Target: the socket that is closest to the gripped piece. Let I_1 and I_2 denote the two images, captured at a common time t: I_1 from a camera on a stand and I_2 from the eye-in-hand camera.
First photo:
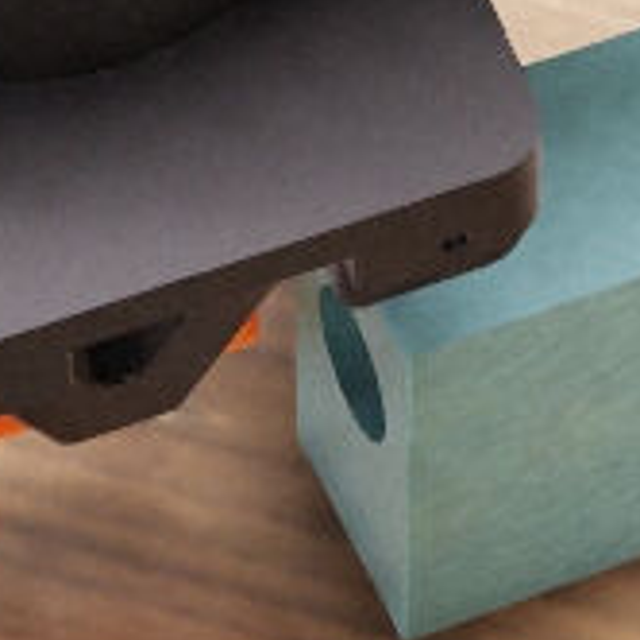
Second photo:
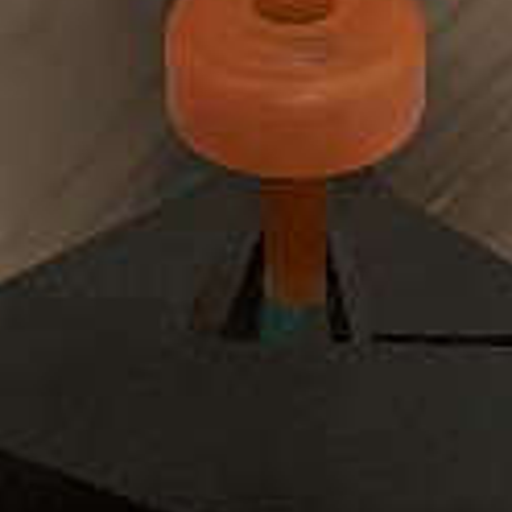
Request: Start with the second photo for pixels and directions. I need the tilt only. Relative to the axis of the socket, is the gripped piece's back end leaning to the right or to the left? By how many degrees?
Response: 1 degree right
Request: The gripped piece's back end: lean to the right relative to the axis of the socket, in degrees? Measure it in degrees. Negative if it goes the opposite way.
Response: +1
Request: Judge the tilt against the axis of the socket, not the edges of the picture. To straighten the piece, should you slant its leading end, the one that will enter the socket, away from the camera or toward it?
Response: toward
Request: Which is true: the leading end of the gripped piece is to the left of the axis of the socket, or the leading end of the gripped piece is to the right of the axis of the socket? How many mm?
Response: 8 mm right
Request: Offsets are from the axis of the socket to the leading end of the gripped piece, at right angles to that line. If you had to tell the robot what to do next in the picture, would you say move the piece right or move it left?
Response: I'd say move it left.
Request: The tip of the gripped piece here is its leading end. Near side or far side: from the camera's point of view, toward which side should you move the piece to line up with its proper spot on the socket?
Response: Far side
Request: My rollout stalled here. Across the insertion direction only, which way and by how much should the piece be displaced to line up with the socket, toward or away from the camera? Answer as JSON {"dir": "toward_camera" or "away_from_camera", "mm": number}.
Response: {"dir": "away_from_camera", "mm": 6}
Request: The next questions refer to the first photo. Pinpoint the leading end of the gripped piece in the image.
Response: (244, 299)
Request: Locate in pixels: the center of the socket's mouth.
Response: (352, 363)
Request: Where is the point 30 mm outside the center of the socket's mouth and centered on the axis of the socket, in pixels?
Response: (94, 452)
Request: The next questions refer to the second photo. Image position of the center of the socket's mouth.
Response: (247, 303)
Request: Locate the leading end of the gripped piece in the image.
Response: (299, 285)
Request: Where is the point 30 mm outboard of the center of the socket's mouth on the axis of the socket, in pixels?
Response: (236, 152)
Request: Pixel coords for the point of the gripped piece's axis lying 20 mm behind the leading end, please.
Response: (297, 183)
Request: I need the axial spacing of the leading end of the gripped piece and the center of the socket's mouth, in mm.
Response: 9
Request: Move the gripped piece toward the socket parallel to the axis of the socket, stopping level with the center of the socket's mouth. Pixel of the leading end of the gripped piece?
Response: (301, 328)
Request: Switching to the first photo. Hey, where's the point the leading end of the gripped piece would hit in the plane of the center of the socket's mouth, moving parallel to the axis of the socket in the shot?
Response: (323, 273)
